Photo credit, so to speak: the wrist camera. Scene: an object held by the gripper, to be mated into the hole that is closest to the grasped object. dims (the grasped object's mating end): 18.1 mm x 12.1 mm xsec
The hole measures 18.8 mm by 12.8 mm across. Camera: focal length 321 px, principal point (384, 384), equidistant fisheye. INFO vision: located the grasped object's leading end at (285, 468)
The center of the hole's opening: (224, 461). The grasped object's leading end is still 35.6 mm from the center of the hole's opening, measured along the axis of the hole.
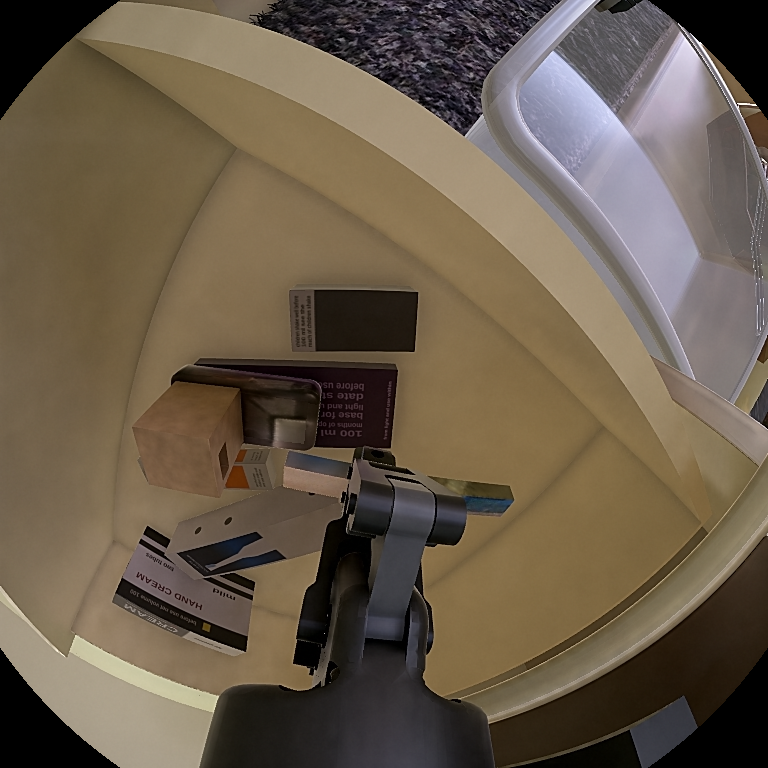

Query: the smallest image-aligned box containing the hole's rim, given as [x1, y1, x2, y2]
[218, 440, 229, 481]

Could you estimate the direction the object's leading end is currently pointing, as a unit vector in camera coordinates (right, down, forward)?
[-0.97, -0.21, -0.14]

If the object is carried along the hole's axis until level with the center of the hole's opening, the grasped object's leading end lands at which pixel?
(223, 461)

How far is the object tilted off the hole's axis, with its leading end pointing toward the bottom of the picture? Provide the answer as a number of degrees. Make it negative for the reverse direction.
-7

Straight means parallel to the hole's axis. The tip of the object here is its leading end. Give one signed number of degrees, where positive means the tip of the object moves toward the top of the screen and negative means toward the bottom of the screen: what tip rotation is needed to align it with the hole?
-7

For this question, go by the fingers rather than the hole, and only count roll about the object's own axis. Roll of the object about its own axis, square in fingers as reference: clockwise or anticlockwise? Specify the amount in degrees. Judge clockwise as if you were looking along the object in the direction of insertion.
anticlockwise, 11°

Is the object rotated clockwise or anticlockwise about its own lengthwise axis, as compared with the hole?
anticlockwise
